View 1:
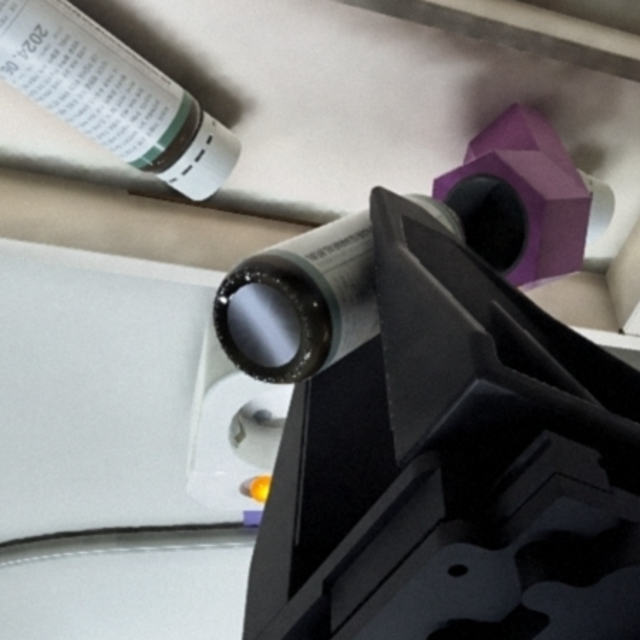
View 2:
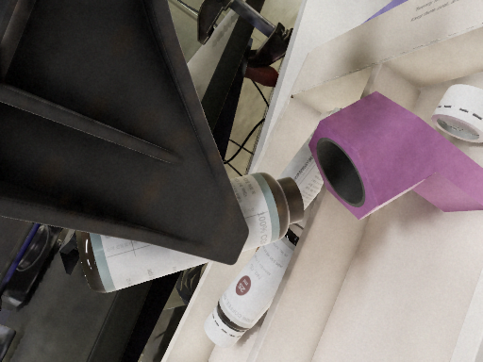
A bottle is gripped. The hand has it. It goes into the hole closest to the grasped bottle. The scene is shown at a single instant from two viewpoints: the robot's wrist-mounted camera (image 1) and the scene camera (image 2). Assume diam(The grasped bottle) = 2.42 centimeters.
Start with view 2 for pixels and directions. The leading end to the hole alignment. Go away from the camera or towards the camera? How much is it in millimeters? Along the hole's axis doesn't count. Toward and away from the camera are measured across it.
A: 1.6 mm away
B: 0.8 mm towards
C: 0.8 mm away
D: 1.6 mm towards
C
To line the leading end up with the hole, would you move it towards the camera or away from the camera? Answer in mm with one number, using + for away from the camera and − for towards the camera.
+0.8
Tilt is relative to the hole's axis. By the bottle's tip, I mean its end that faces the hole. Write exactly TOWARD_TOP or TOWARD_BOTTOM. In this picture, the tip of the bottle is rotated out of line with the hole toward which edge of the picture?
TOWARD_BOTTOM
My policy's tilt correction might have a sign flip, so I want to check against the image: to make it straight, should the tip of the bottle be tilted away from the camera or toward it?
The tip should be tilted toward the camera.
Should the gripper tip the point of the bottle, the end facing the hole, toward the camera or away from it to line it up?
Toward the camera
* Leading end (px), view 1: (435, 235)
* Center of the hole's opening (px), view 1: (482, 227)
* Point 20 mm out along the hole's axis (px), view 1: (436, 232)
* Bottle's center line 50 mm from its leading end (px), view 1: (323, 294)
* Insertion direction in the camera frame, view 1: [0.58, -0.08, 0.81]
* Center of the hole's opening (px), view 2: (339, 172)
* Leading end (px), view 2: (293, 199)
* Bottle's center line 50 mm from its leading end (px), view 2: (150, 239)
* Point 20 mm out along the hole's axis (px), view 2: (292, 199)
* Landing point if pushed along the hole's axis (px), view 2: (340, 172)
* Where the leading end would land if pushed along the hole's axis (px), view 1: (481, 230)
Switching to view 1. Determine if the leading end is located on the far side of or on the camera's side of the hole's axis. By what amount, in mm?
Far side, 0.4 mm
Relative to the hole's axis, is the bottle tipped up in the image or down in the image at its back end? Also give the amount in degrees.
Down, 10 deg
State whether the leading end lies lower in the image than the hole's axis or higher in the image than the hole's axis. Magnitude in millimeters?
Lower, 0.7 mm
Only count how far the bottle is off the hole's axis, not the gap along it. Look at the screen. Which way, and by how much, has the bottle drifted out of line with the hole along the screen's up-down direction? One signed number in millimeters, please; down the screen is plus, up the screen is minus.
+0.7 mm
